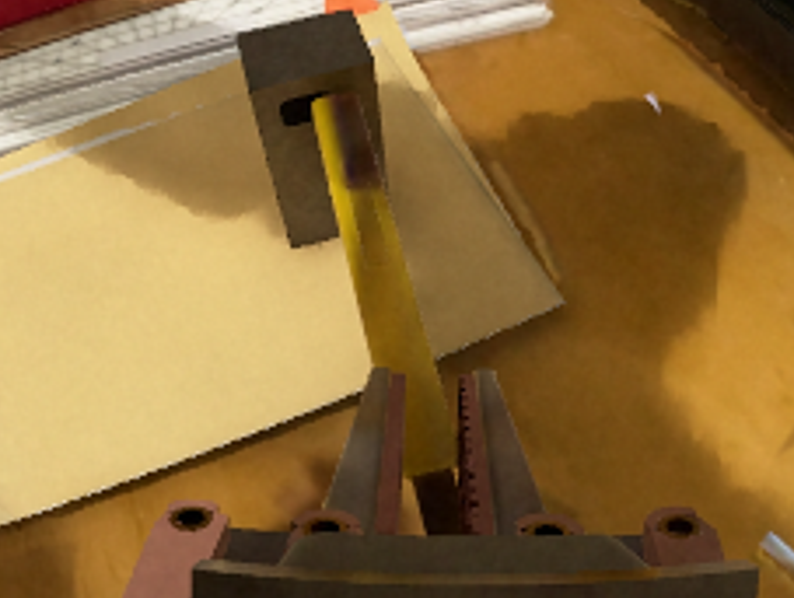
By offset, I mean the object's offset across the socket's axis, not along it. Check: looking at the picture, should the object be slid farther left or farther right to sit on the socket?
Farther left
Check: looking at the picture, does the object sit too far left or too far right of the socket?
Too far right
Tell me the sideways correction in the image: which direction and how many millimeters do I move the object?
Left, 8 mm
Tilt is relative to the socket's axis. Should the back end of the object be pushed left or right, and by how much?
Right, 3°
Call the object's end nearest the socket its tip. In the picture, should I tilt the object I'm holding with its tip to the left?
Yes
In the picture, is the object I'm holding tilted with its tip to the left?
No
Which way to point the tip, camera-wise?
Away from the camera.
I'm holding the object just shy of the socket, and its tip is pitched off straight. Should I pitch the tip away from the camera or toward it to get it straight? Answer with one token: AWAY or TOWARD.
AWAY
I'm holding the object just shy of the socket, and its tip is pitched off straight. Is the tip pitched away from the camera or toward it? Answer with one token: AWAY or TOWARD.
TOWARD
